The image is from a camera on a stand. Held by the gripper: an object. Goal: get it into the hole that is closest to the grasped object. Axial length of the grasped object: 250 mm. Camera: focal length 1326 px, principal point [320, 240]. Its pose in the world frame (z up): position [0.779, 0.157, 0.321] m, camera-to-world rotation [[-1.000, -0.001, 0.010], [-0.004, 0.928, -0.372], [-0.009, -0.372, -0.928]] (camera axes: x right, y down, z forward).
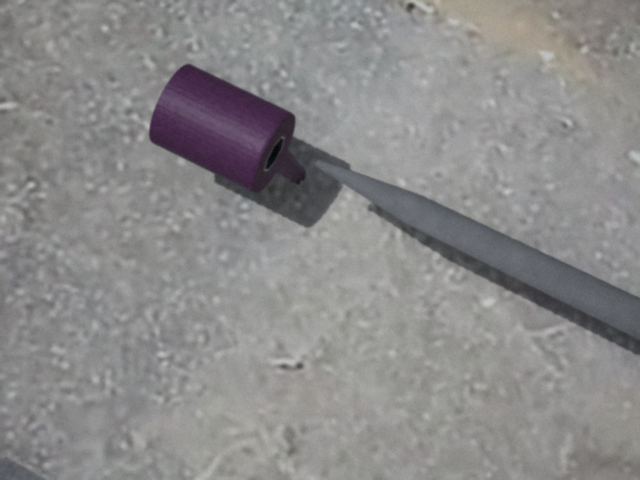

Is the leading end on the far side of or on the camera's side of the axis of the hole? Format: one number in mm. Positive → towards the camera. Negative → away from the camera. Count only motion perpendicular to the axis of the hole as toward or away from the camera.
0.8
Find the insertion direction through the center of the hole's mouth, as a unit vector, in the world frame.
[0.88, -0.47, 0.00]
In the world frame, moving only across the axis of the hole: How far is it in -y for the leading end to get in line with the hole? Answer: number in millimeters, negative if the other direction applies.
-1.8
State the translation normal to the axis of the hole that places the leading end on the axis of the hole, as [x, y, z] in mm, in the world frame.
[0.9, 1.8, -1.7]
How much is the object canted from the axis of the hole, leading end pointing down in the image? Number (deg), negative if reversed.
0
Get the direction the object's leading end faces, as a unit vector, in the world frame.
[0.88, -0.47, 0.01]
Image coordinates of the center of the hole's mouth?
[274, 153]
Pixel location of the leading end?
[317, 162]
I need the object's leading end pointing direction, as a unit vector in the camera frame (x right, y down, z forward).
[-0.88, -0.44, 0.18]
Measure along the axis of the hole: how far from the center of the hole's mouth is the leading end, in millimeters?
10.3 mm
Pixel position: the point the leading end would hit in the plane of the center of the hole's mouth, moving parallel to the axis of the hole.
[278, 143]
